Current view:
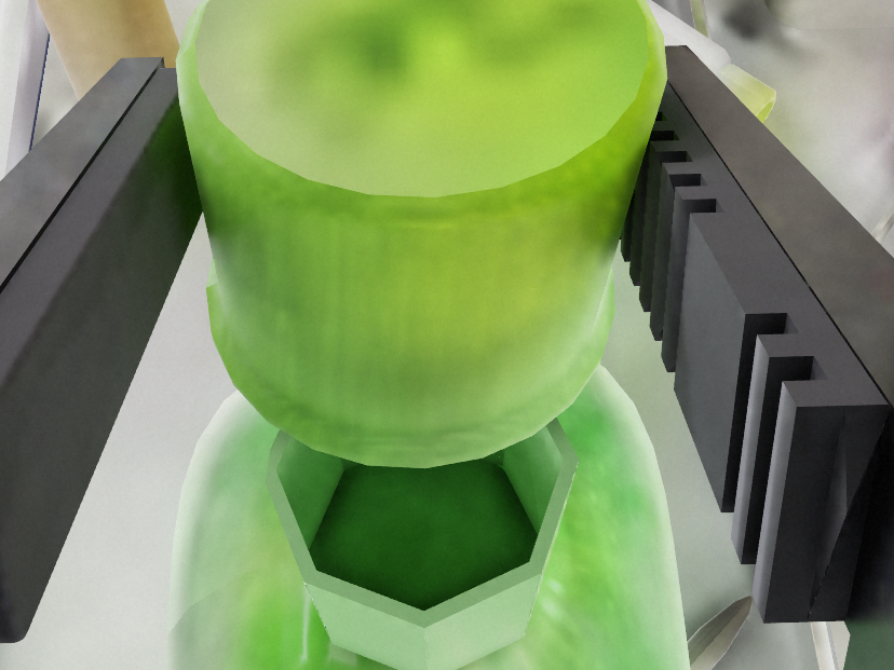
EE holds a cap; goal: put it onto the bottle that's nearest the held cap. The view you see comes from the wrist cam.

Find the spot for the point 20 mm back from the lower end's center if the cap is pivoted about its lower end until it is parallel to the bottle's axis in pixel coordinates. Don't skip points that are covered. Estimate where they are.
(405, 173)
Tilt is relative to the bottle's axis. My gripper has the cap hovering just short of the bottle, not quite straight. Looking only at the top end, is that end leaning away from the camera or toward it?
Away from the camera.
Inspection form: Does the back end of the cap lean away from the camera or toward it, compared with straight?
The back end leans 8° away from the camera.
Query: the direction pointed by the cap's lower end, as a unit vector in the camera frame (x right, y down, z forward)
[0.01, 0.60, 0.80]
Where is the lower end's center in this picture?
(411, 294)
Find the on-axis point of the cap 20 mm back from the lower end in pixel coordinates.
(403, 144)
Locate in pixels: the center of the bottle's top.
(420, 463)
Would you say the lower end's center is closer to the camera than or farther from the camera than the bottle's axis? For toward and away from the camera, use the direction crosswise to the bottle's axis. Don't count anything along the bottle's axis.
Farther
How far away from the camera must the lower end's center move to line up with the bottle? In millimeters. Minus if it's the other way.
-12.1
